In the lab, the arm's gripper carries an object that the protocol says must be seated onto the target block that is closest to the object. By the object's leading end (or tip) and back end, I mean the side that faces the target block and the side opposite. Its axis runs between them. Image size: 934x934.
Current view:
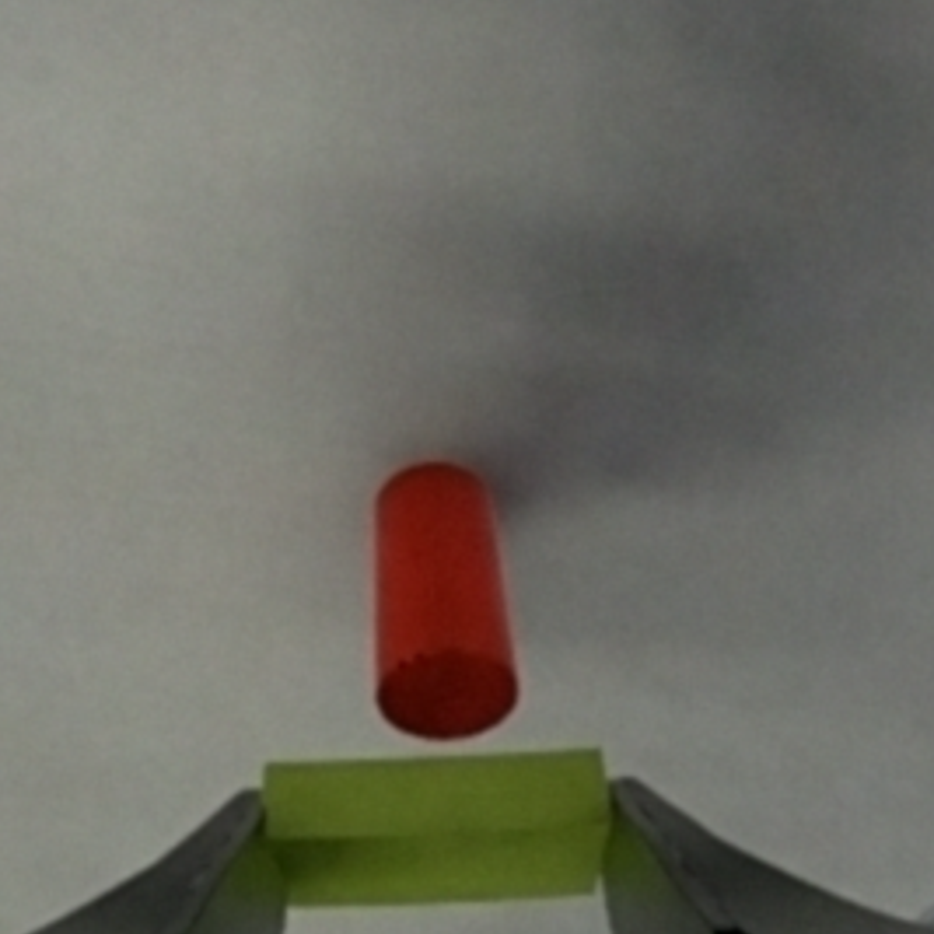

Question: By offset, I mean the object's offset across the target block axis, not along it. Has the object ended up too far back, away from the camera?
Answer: Yes
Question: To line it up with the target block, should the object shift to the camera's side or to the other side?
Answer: the camera's side
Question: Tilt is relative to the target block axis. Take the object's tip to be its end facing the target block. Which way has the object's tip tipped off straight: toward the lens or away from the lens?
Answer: Toward the lens, by 4°.
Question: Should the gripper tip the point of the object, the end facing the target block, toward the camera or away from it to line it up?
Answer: Away from it
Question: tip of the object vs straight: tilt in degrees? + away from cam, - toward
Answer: -4°
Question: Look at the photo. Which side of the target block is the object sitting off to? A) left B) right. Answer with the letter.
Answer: A
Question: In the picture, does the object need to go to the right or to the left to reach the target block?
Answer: It needs to go to the right.
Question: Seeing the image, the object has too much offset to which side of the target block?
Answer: The left
